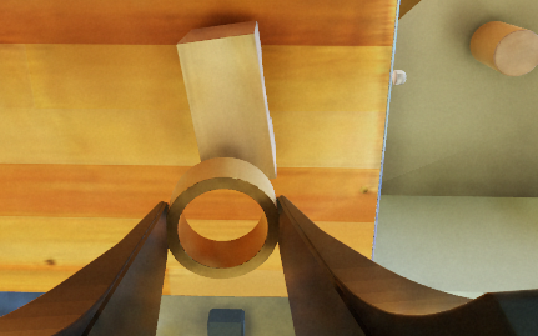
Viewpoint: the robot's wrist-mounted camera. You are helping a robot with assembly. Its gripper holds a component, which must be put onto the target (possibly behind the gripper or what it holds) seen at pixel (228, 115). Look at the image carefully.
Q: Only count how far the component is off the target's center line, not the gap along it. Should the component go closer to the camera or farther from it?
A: Closer
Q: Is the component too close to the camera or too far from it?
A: Too far
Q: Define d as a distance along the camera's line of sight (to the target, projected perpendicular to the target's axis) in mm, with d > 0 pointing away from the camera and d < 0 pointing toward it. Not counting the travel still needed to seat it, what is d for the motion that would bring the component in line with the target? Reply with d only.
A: -31.6
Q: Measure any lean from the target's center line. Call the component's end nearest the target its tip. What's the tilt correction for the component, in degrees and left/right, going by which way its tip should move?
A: 4.7° right
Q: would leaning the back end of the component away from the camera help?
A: yes
